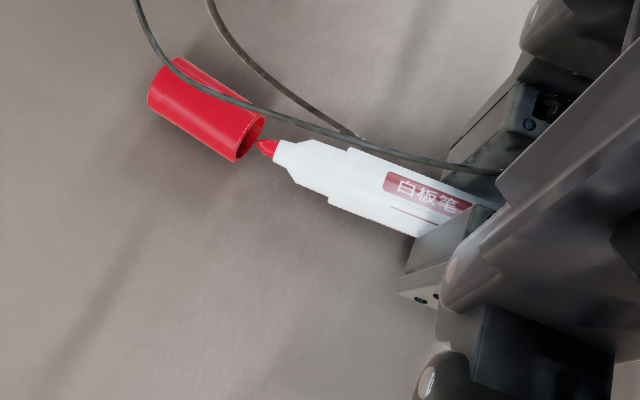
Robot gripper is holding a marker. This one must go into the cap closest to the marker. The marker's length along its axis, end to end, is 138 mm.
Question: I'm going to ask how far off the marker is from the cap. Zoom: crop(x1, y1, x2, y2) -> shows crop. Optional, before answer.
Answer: crop(180, 80, 340, 240)
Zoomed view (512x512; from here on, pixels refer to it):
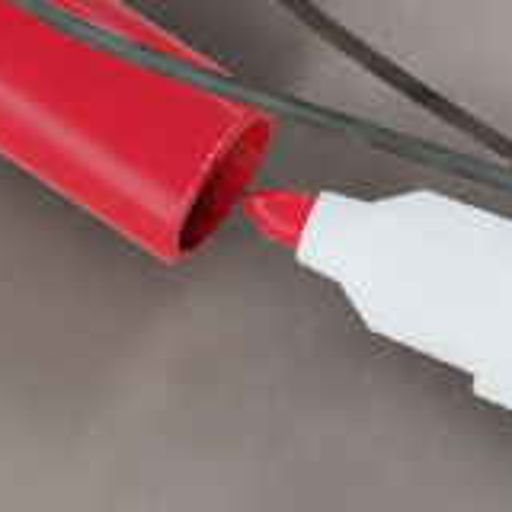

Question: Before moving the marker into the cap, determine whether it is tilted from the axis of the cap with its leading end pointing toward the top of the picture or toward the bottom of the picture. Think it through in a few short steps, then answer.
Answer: Leading end at x=246, y=200
20 mm back along its center line: x=462, y=285
If it were straight, that would be at x=440, y=327
The difference has a component of 47.1 px toward the top of the picture
At about 11.69 px/mm, that's 47.1 / 11.69 = 4.0 mm
Its rear end leans asin(4.0 / 20) = 12° that way, so its leading end points toward the bottom of the picture
Final answer: down

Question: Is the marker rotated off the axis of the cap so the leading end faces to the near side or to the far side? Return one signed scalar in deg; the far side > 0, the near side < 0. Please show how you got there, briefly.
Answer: If it were straight, the marker would be seen about 78° from end-on
It's seen about 80° from end-on
Its rear end leans 80 - 78 = 2° to the far side, so its leading end points to the near side
Final answer: -2
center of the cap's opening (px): x=224, y=185
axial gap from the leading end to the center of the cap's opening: 2.7 mm
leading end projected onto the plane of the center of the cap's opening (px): x=220, y=183
